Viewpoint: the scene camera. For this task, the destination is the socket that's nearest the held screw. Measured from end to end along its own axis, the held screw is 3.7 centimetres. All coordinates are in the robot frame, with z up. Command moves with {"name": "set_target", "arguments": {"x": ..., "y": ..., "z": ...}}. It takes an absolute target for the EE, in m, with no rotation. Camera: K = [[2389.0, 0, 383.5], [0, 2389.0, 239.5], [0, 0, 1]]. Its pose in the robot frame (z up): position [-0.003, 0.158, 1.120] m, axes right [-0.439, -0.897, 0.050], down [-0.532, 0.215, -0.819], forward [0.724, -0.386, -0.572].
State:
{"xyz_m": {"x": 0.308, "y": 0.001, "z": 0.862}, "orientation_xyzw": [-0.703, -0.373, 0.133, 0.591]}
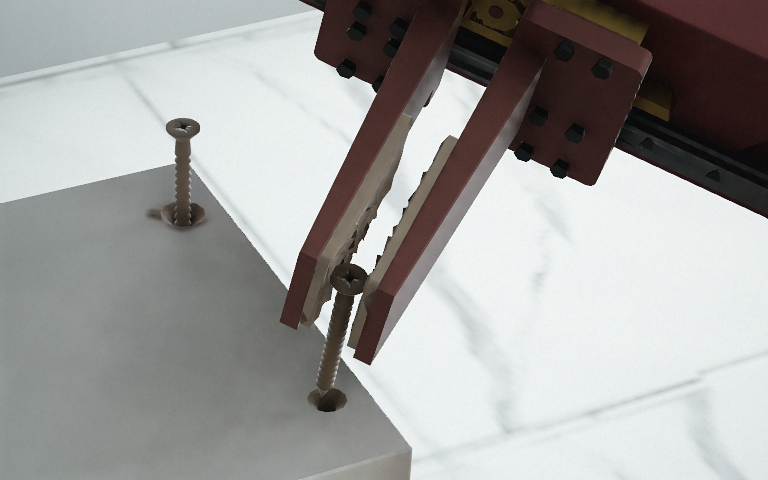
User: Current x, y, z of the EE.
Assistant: {"x": 0.308, "y": 0.001, "z": 0.862}
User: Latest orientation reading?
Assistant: [-0.703, -0.373, 0.133, 0.591]
